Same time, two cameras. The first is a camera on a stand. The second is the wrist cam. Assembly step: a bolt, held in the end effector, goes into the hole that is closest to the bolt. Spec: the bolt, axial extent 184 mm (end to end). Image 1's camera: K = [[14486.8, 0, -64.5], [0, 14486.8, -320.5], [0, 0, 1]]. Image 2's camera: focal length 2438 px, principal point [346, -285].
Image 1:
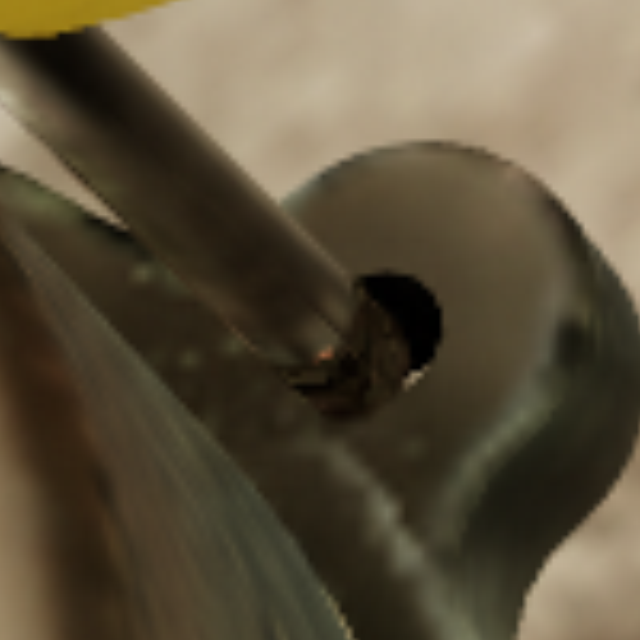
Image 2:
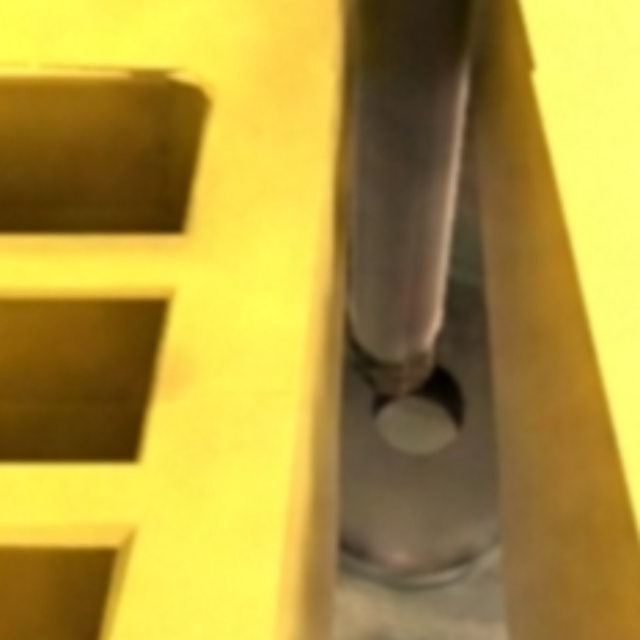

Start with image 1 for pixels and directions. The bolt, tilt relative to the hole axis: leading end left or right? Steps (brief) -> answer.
Leading end at [357, 367]
30 mm back along its center line: [115, 128]
If it were straight, that would be at [133, 101]
The difference has a component of 18.8 px left
At about 22.66 px/mm, that's 18.8 / 22.66 = 0.8 mm
Its tail end leans asin(0.8 / 30) = 2° that way, so its leading end points right
Answer: Right
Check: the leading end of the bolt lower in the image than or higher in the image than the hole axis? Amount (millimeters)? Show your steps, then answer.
Leading end at [357, 367], hole at [379, 334]
Gap along the axis ≈ 3.2 mm
Pushed straight in, it lands at [379, 394]
Its miss has a component of 60.7 px down in the image
Scale that way ≈ 20.82 px/mm
Offset = 60.7 / 20.82 = 2.9 mm
Answer: 2.9 mm lower
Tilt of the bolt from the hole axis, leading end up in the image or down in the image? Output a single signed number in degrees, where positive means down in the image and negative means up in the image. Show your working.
Leading end at [357, 367]
30 mm back along its center line: [115, 128]
If it were straight, that would be at [133, 101]
The difference has a component of 23.6 px down in the image
At about 21.62 px/mm, that's 23.6 / 21.62 = 1.1 mm
Its tail end leans asin(1.1 / 30) = 2° that way, so its leading end points up in the image
Answer: -2
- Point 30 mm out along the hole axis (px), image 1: [158, 68]
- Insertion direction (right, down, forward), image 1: [0.34, 0.41, 0.84]
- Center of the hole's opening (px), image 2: [418, 406]
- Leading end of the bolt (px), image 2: [392, 355]
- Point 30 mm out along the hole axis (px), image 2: [433, 273]
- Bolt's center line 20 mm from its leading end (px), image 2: [399, 249]
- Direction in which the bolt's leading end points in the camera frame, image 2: [0.00, 0.52, 0.85]
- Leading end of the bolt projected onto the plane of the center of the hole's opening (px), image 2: [392, 368]
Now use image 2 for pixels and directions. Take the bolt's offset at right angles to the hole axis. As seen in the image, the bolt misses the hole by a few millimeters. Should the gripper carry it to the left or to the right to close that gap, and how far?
To the right, 1.6 mm
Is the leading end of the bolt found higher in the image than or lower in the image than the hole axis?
Higher
